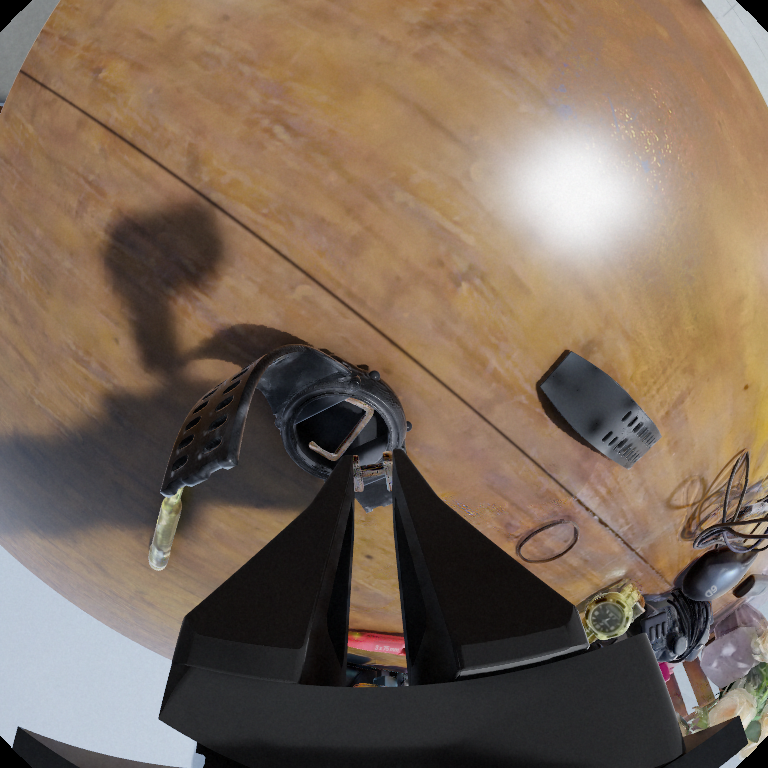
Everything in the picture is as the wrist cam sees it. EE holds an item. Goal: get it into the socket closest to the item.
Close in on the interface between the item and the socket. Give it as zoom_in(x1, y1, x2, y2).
zoom_in(220, 310, 520, 610)
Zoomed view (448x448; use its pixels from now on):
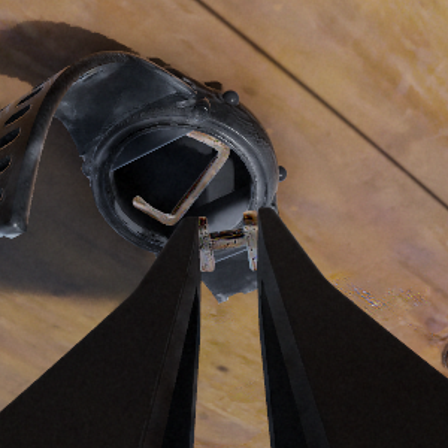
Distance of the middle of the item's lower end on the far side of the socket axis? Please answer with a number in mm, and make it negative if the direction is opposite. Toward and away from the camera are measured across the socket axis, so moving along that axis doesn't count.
-1.7
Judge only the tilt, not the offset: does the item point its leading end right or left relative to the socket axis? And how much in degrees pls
1° left
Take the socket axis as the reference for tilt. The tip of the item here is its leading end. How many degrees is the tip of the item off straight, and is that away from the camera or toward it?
8°, away from the camera
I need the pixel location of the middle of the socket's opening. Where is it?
(179, 192)
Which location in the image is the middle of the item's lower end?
(228, 239)
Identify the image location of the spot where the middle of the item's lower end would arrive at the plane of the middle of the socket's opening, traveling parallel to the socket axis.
(230, 192)
